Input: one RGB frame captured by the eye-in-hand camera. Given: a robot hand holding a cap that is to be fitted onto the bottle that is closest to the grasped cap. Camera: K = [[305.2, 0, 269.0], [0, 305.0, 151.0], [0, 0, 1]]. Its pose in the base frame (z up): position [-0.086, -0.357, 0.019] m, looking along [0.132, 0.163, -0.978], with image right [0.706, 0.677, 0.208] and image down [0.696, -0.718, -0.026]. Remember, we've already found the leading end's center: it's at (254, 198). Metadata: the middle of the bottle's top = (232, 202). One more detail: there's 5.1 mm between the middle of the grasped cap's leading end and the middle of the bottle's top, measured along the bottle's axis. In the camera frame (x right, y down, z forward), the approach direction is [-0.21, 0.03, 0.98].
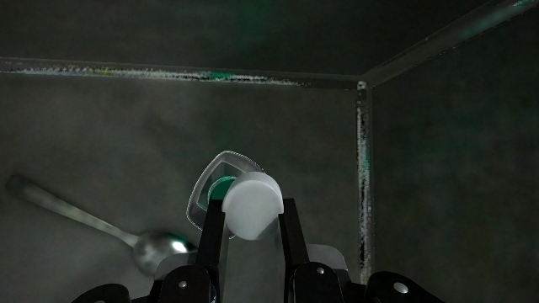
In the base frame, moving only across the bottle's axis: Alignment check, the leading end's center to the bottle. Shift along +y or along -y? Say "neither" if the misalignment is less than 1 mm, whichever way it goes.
-y
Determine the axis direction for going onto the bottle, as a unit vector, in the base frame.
[0.00, 0.00, -1.00]
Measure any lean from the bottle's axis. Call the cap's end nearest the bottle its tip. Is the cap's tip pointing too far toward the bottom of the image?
No
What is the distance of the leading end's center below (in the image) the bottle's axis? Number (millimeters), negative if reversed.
-2.1
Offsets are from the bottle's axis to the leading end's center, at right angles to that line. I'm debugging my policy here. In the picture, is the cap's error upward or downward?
Upward
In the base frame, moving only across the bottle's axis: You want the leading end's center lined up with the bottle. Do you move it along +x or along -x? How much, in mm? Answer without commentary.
-x, 5.0 mm
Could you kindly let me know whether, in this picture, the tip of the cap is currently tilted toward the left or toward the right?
The tip is tilted toward the right.
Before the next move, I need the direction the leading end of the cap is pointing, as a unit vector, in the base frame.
[0.05, 0.23, -0.97]
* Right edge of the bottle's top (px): (255, 201)
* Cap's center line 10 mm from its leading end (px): (253, 205)
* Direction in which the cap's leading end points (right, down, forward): [-0.01, -0.11, 0.99]
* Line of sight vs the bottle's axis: 9.4°
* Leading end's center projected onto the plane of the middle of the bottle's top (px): (252, 196)
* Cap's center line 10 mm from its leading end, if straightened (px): (258, 201)
